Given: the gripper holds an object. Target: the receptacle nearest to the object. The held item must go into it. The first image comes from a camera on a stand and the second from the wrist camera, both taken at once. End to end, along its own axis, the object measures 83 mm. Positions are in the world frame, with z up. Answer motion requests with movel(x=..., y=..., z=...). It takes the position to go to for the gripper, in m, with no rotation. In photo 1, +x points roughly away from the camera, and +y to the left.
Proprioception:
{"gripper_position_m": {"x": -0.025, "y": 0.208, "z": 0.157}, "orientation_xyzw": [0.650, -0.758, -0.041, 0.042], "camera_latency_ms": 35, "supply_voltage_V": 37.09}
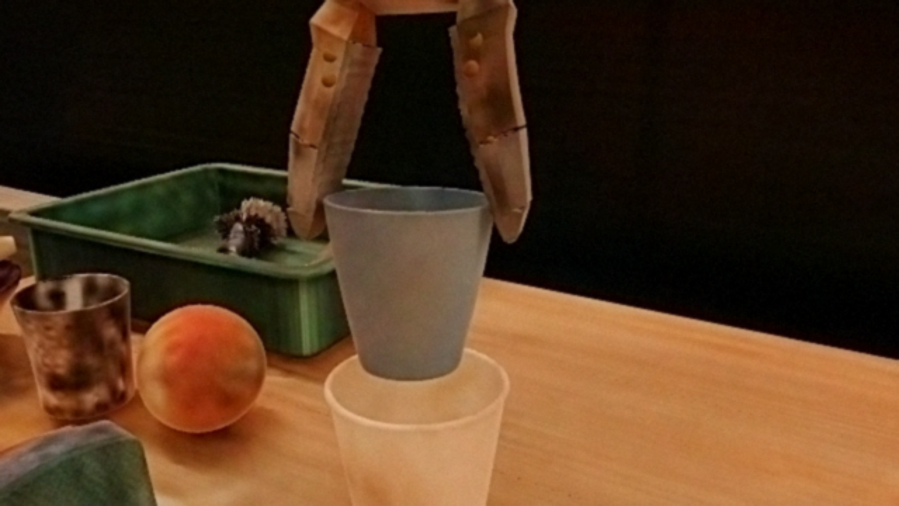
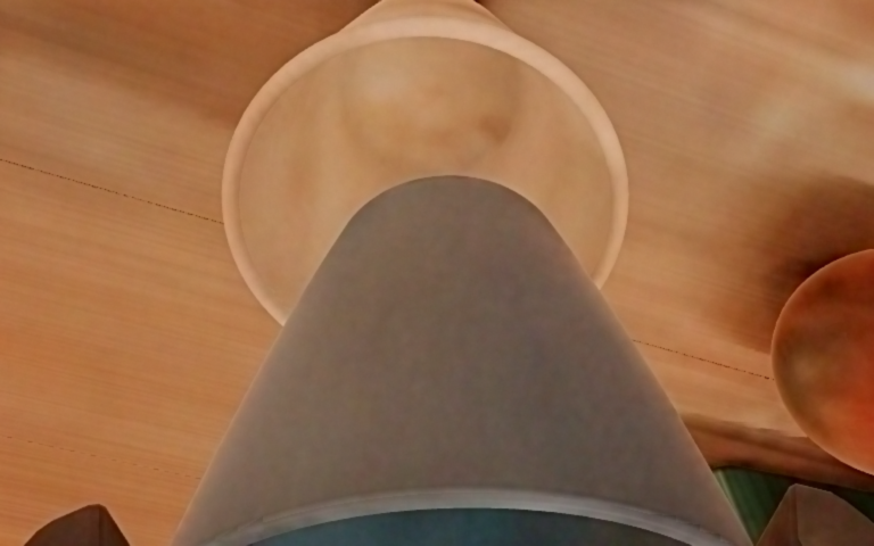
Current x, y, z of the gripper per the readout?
{"x": -0.025, "y": 0.208, "z": 0.157}
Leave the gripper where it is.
movel(x=-0.025, y=0.208, z=0.157)
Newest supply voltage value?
37.09 V
